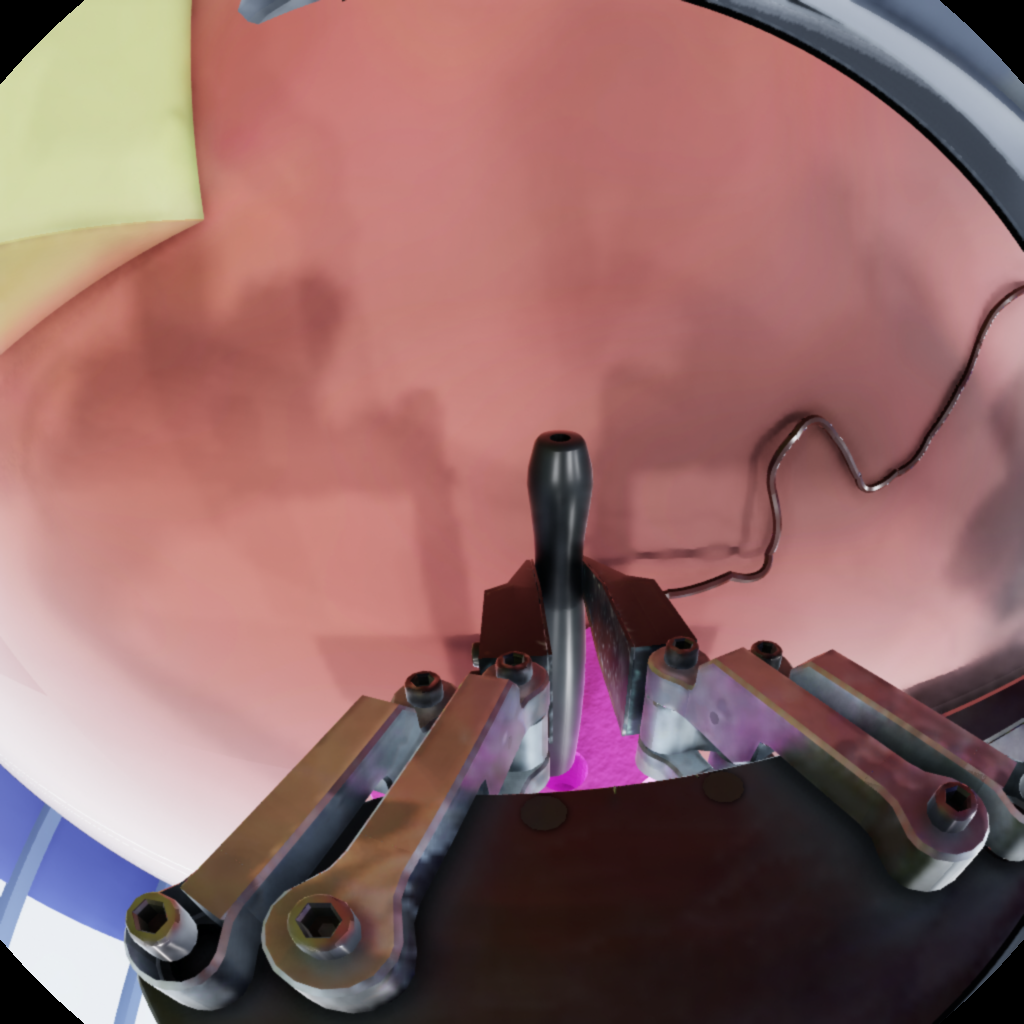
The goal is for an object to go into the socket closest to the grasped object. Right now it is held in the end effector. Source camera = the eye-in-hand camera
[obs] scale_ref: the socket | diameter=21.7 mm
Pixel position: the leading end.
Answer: (551, 757)
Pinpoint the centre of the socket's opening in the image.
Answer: (562, 769)
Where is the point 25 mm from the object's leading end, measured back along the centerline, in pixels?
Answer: (552, 728)
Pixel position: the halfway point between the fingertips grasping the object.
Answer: (555, 566)
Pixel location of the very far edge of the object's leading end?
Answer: (552, 739)
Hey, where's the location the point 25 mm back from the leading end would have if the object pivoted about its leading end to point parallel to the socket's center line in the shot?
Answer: (552, 728)
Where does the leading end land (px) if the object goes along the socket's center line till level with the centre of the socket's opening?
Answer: (551, 761)
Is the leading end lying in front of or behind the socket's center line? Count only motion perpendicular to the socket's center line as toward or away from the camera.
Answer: Behind
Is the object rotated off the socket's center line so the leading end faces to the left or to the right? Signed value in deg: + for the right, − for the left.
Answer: 0
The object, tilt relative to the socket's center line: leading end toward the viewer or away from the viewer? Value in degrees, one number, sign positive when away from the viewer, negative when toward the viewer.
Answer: 0
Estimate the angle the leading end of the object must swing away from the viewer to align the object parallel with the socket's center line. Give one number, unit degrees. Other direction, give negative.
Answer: 0
